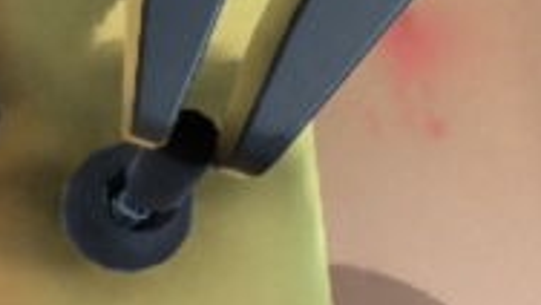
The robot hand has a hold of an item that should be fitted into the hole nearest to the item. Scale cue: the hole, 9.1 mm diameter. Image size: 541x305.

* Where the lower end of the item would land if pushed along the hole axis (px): (143, 193)
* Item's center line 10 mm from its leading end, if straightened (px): (181, 165)

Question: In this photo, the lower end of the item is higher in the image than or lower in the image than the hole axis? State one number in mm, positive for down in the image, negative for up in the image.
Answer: -0.3

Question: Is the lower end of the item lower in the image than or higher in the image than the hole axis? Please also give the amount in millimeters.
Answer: Higher, 0.3 mm

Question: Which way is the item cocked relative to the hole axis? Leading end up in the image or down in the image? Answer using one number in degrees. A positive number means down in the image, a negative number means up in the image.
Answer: 11.9

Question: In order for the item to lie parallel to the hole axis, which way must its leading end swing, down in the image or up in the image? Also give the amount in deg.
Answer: Up, 11.9 deg
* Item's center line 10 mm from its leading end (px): (180, 147)
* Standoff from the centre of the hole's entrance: 5.2 mm
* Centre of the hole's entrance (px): (141, 196)
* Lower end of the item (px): (155, 184)
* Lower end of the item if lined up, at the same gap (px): (153, 187)
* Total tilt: 11.9 deg
